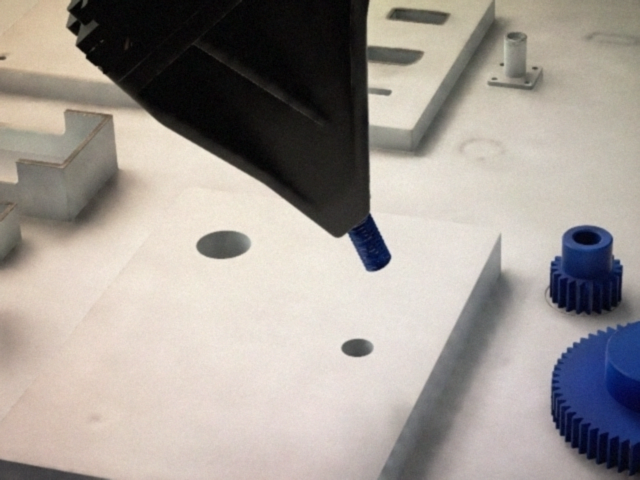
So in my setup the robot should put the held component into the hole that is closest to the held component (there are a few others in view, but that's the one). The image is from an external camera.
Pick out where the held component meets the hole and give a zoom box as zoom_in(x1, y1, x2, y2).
zoom_in(280, 180, 480, 380)
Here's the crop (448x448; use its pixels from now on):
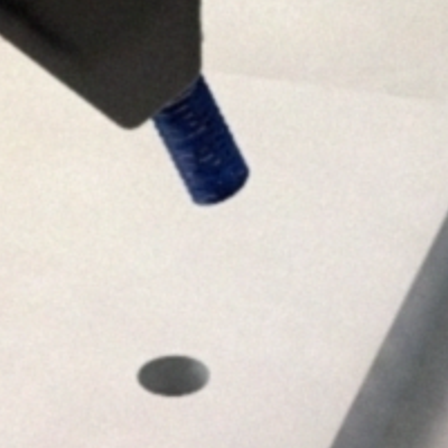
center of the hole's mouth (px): (174, 375)
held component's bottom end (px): (221, 185)
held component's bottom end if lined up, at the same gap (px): (167, 185)
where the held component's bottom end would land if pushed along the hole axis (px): (226, 376)
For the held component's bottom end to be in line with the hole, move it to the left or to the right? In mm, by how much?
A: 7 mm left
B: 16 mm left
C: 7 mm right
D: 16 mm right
A
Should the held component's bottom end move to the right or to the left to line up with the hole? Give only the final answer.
left
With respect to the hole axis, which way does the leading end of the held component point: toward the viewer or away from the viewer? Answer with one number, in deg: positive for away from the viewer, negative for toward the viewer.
0
